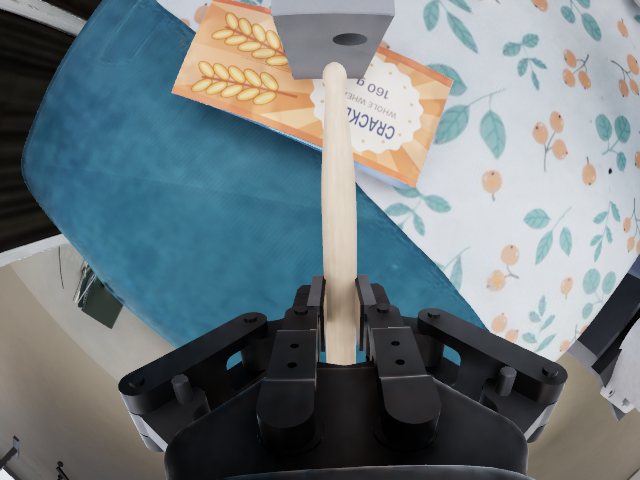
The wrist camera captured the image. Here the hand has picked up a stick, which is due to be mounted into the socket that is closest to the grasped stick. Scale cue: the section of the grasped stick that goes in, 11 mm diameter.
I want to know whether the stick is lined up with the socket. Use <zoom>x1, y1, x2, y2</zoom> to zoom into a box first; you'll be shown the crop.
<zoom>230, 0, 390, 160</zoom>
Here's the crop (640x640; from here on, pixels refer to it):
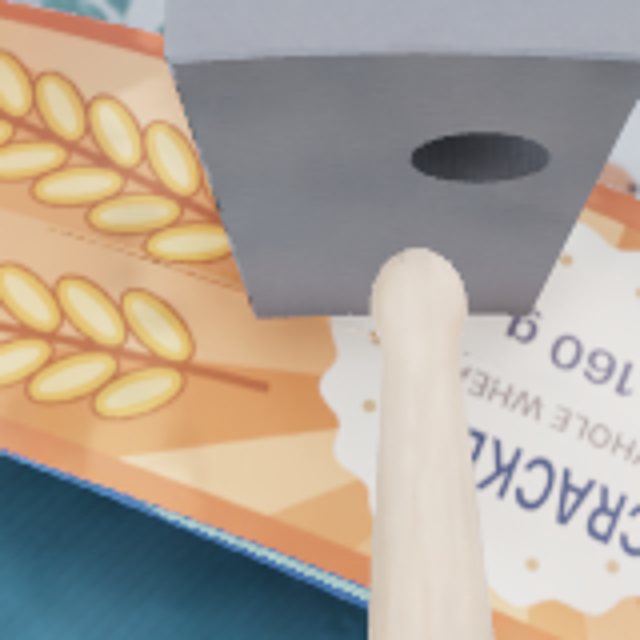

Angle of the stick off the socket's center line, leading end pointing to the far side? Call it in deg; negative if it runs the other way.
1.9

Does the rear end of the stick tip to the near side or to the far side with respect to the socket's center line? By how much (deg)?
Near side, 1.9°

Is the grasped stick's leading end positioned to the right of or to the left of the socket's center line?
Left

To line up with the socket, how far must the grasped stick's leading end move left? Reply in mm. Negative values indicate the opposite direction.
-7.9
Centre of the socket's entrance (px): [480, 158]
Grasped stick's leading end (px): [416, 251]
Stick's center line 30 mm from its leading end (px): [426, 494]
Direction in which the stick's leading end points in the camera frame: [-0.03, -0.98, -0.20]
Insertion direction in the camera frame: [-0.02, -0.97, -0.24]
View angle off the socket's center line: 67.8°
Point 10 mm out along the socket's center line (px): [483, 234]
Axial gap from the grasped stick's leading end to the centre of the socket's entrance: 12.1 mm
